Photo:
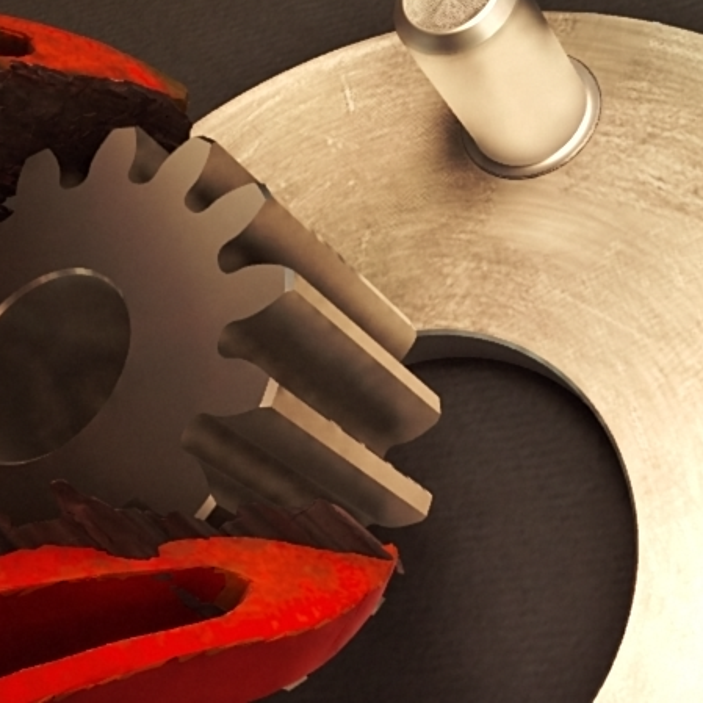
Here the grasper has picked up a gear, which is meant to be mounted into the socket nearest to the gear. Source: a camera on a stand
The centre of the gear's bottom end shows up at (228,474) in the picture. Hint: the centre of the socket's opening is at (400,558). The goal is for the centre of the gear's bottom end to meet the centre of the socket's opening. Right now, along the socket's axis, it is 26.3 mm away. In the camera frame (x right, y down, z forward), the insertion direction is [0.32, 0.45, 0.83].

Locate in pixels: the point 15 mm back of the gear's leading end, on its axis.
(125,413)

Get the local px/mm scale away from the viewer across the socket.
8.5

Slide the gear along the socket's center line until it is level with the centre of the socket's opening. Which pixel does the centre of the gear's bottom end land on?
(355,545)

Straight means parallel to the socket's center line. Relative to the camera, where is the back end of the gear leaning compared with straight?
Away from the camera

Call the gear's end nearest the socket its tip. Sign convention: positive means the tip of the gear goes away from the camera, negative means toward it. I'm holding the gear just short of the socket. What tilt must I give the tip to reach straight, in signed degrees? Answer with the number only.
4

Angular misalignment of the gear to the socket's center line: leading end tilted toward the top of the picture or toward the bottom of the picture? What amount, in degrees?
Down, 1°

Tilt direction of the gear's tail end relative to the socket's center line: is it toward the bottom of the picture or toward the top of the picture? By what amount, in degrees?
Up, 1°

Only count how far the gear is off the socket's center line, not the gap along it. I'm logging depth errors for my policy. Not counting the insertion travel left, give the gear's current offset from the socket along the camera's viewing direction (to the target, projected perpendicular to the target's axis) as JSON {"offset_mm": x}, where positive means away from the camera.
{"offset_mm": 5.5}

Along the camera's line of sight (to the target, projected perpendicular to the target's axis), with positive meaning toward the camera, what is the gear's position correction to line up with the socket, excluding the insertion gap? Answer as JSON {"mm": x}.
{"mm": 5.5}
